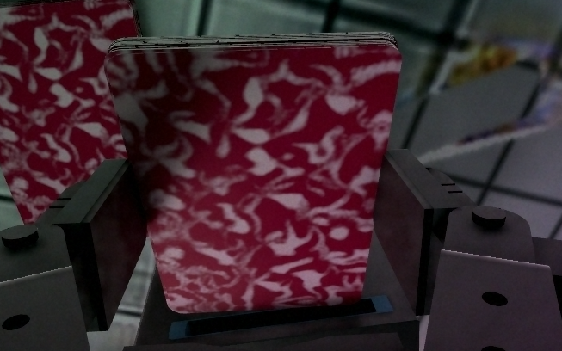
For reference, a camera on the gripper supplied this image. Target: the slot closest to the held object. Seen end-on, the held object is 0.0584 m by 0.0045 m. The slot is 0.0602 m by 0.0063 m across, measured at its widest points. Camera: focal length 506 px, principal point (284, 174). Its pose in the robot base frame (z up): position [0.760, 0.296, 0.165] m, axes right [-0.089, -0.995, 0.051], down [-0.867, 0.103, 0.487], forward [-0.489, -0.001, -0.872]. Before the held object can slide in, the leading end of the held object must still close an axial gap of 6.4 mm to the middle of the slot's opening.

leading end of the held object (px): (264, 303)
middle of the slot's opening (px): (279, 316)
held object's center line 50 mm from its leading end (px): (260, 186)
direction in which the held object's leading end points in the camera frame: [0.00, 0.74, 0.67]
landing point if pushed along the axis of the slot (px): (267, 318)

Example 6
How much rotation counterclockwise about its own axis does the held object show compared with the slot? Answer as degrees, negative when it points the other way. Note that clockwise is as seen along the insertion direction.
0

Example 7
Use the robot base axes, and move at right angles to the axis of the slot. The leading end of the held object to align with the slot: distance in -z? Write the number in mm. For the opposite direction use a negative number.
-0.1

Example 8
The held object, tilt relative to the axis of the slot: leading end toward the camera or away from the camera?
away

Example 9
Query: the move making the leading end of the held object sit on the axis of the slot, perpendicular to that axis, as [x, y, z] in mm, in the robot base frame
[0.1, -3.8, 0.1]

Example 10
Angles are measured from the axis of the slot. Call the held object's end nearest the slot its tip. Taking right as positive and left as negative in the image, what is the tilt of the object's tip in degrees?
-5°

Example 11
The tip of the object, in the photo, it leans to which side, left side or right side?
left

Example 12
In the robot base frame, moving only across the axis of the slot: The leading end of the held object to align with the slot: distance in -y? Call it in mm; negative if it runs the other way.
3.8

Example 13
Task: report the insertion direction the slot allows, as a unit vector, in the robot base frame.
[-1.00, -0.03, 0.00]
